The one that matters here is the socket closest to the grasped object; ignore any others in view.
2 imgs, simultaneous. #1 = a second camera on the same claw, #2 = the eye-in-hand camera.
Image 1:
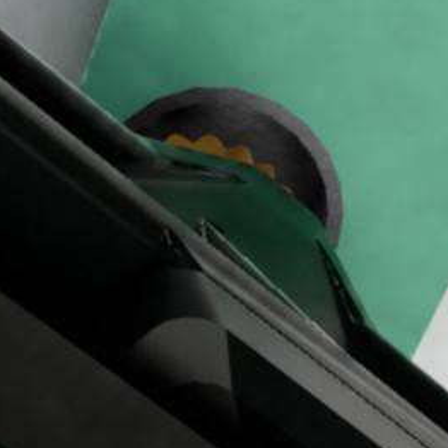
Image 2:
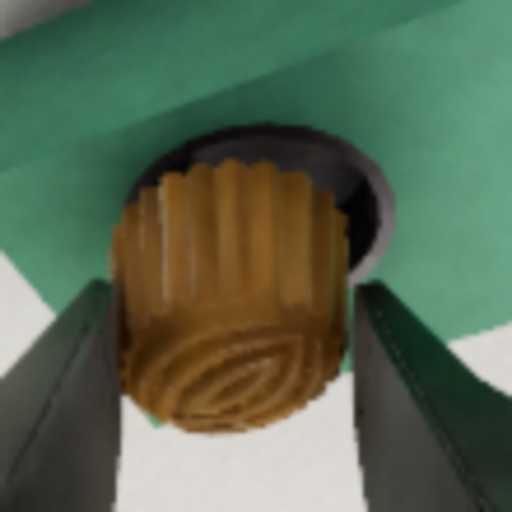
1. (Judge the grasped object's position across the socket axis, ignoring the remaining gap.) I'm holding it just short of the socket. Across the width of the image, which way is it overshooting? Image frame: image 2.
To the left.
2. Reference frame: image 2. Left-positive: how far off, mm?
3.6 mm
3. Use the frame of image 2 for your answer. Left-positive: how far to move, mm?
-3.6 mm
